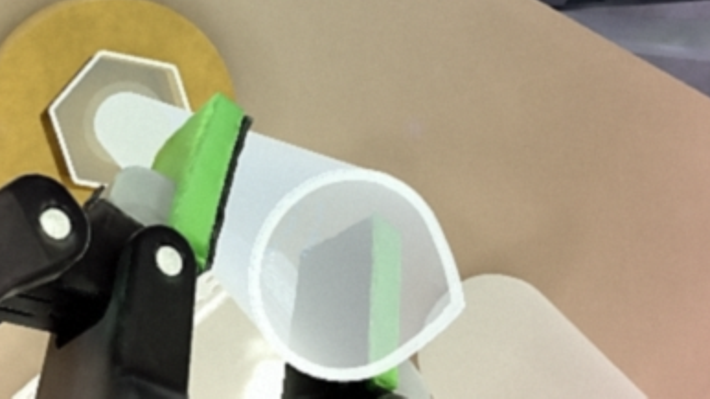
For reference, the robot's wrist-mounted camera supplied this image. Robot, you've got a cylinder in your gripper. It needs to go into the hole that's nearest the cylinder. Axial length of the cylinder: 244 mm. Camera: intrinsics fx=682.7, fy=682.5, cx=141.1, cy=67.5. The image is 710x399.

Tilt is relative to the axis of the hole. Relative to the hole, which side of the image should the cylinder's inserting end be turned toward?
Left
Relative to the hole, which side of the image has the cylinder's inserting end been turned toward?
Right
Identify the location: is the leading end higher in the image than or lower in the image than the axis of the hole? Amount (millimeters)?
Higher, 4.5 mm
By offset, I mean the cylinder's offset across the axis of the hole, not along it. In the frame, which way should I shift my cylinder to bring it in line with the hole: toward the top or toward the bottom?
bottom
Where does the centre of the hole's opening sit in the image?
(114, 128)
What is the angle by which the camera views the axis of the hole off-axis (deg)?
18 degrees
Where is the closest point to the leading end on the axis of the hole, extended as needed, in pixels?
(118, 131)
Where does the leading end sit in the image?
(124, 122)
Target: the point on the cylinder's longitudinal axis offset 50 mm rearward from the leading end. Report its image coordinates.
(140, 134)
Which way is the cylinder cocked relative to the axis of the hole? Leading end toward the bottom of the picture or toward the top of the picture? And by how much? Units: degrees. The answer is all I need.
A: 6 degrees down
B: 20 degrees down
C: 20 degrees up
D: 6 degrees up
A
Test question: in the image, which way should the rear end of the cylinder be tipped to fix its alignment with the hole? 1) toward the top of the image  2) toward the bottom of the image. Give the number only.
2
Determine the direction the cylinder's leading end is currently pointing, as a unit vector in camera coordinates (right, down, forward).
[-0.17, -0.02, 0.99]
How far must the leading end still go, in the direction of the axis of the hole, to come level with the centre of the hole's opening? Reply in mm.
Hard to tell from this far: roughly 0 to 32 mm. A closer look would settle it.
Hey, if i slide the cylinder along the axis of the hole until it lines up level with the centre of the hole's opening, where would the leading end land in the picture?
(120, 119)
